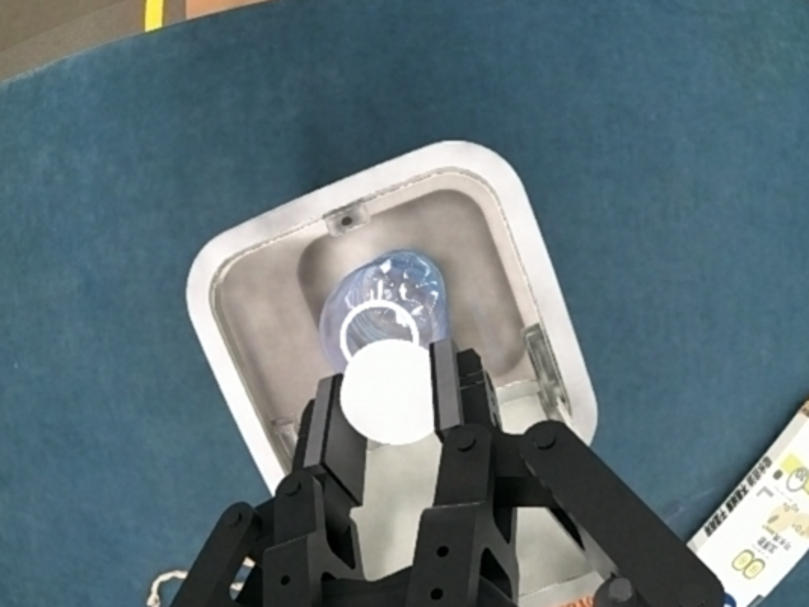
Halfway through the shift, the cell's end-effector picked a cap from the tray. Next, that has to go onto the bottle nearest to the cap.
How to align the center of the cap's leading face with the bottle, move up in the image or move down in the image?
up

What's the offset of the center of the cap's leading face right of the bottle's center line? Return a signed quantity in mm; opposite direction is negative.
9.5

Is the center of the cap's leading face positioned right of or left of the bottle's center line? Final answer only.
right

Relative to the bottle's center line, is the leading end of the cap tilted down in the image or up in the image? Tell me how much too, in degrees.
up, 16.4°

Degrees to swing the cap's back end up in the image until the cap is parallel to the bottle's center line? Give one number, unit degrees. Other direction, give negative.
16.4

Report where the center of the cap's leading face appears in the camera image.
[395, 384]

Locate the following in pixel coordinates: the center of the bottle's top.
[379, 339]

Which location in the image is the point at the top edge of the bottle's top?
[378, 299]

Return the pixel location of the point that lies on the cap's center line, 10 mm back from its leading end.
[392, 402]

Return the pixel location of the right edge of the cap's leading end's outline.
[447, 385]

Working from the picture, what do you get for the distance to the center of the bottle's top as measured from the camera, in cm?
20.8 cm

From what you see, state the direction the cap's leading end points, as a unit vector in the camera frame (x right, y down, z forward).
[0.05, -0.45, 0.89]

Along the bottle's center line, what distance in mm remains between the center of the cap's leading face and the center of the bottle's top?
Hard to tell when looking along the axis: roughly 33 to 54 mm. A look from the side would settle it.

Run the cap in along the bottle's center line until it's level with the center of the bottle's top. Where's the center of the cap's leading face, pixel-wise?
[404, 354]
